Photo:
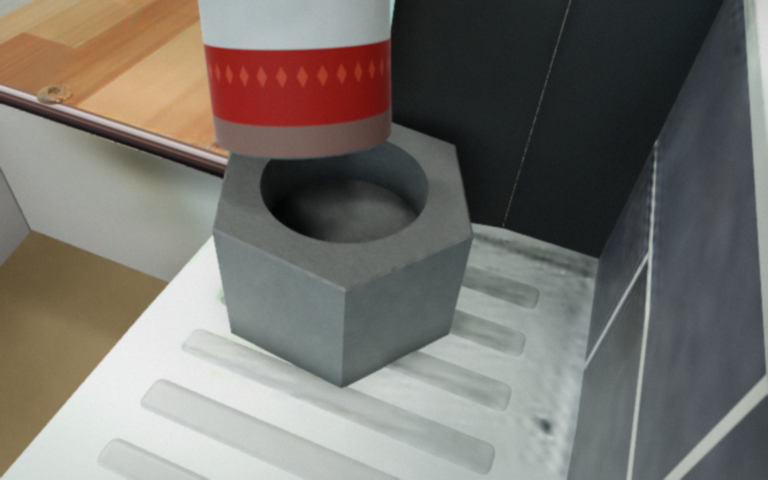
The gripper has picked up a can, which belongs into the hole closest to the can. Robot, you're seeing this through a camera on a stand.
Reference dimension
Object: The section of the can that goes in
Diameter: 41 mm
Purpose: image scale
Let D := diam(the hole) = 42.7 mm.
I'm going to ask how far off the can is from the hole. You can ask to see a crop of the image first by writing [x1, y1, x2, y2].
[160, 0, 550, 390]
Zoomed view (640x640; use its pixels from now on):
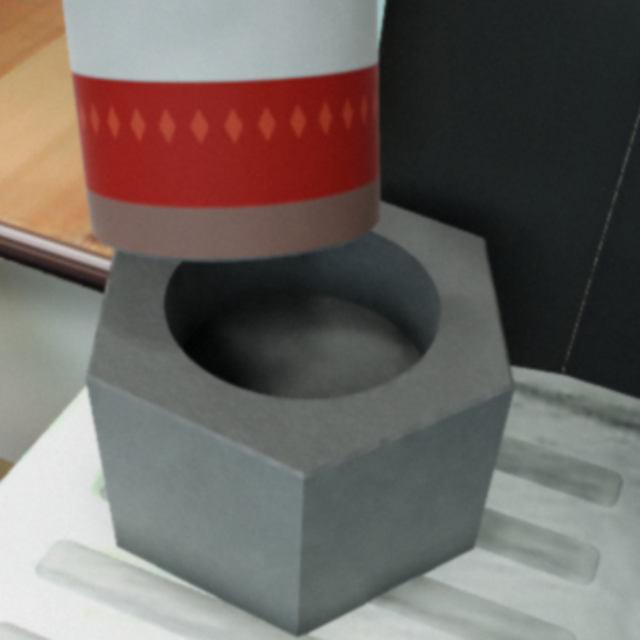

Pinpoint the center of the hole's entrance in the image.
(304, 299)

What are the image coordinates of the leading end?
(238, 222)

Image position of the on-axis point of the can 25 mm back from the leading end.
(225, 39)

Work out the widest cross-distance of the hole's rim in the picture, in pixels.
277 px

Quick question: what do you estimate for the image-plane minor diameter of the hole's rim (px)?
180 px

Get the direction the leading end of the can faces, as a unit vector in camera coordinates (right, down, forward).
[0.01, 0.91, 0.41]

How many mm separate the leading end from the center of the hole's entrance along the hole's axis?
14 mm

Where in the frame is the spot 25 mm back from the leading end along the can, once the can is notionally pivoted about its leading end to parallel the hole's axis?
(233, 60)

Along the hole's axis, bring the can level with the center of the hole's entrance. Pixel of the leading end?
(240, 297)

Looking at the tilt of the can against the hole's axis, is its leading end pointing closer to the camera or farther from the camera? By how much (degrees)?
Closer, 22°

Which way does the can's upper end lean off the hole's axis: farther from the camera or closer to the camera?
Farther

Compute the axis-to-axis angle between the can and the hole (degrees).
22°
